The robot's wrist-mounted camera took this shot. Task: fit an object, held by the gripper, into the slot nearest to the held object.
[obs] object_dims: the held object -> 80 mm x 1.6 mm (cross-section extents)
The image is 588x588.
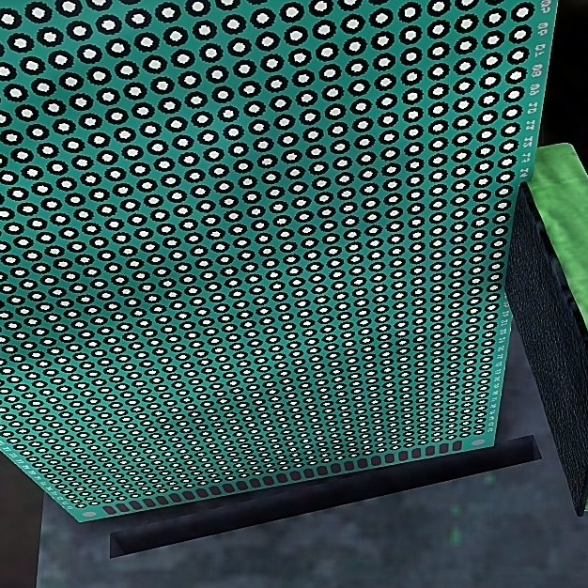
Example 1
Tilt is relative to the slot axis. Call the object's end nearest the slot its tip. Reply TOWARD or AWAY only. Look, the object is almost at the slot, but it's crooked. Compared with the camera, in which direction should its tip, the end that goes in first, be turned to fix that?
TOWARD
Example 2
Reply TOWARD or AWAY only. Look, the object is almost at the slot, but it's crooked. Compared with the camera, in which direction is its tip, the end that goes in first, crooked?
AWAY
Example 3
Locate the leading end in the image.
(284, 480)
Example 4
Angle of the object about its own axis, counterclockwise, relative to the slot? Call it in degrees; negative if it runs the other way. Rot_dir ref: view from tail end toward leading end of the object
-2
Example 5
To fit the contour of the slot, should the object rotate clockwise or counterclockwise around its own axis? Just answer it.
counterclockwise
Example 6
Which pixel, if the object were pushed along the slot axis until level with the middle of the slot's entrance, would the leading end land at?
(289, 494)
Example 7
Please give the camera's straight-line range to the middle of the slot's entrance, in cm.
17.6 cm
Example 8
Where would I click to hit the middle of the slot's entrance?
(320, 496)
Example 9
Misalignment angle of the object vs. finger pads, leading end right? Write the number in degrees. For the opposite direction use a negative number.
0
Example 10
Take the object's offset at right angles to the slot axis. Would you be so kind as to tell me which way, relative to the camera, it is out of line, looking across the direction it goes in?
Away from the camera
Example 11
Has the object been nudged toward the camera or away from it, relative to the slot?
Away from it
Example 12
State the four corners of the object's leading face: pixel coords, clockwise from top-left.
(79, 514), (491, 438), (493, 446), (79, 522)
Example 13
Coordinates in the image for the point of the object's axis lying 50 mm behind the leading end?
(232, 356)
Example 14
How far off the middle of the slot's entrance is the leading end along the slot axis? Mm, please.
4.7 mm
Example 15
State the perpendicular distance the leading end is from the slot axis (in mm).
6.2 mm
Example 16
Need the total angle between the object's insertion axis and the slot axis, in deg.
15 degrees
